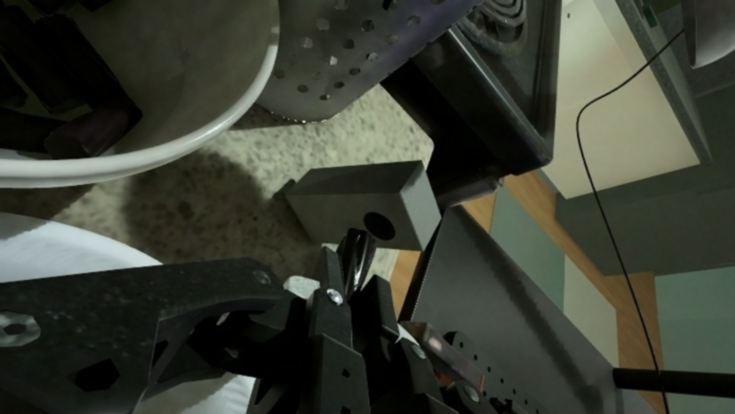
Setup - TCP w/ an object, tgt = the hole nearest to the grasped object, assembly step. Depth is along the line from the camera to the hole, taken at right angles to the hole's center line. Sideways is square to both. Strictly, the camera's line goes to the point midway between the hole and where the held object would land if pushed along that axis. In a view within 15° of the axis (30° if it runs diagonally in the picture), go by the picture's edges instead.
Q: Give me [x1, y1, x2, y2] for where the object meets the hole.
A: [270, 140, 450, 320]
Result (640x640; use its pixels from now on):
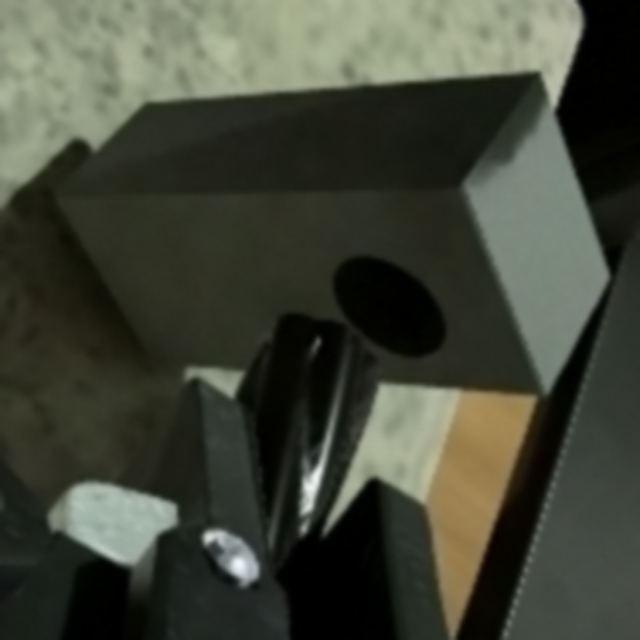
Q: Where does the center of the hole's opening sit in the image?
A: [388, 307]
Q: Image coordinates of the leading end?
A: [323, 352]
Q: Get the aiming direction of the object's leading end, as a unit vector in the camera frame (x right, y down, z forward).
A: [0.29, -0.69, 0.67]
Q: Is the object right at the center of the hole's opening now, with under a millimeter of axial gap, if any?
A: No
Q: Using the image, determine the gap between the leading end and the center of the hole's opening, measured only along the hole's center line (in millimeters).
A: 20.8 mm
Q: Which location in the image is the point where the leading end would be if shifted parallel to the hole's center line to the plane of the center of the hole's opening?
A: [398, 247]
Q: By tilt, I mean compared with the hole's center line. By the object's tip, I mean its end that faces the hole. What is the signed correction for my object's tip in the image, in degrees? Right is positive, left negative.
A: 11°
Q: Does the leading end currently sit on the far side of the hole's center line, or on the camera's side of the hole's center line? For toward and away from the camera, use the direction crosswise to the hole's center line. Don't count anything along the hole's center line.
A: Camera's side
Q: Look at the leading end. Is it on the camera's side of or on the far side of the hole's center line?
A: Camera's side
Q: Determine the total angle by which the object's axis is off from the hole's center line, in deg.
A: 11°
